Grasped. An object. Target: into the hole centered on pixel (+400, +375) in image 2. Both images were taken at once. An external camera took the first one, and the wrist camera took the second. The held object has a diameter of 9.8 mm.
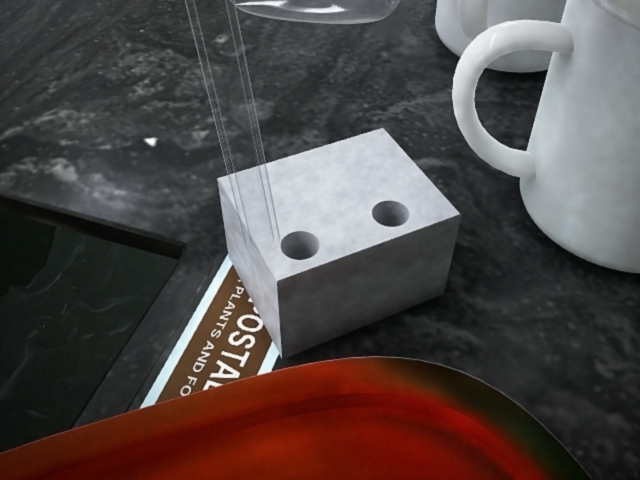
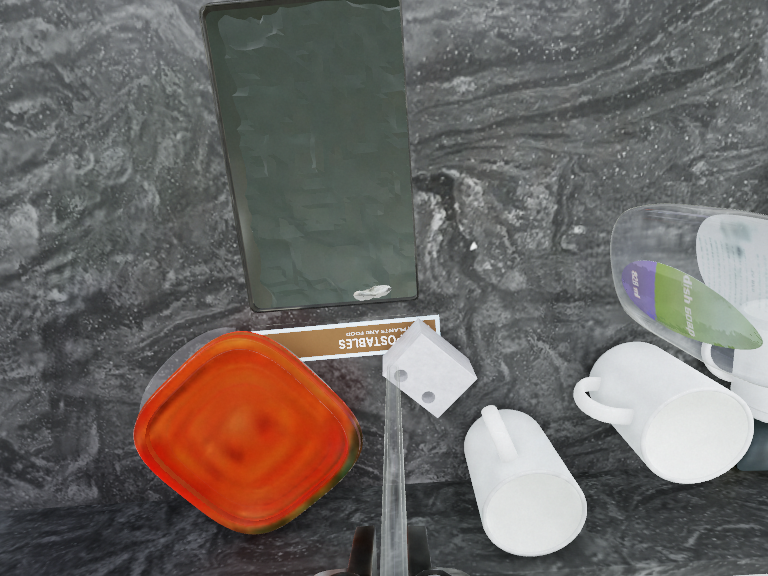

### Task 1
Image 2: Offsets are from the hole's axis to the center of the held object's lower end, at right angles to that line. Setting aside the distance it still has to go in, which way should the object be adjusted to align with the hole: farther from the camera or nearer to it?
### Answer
Farther
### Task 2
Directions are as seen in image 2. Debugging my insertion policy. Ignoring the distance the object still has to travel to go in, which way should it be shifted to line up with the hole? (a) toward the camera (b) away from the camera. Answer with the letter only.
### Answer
b
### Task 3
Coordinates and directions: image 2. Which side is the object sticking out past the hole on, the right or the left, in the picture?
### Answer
left
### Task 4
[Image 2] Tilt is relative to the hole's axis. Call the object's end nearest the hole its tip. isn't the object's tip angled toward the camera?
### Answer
no
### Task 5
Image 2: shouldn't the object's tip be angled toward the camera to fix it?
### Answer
yes
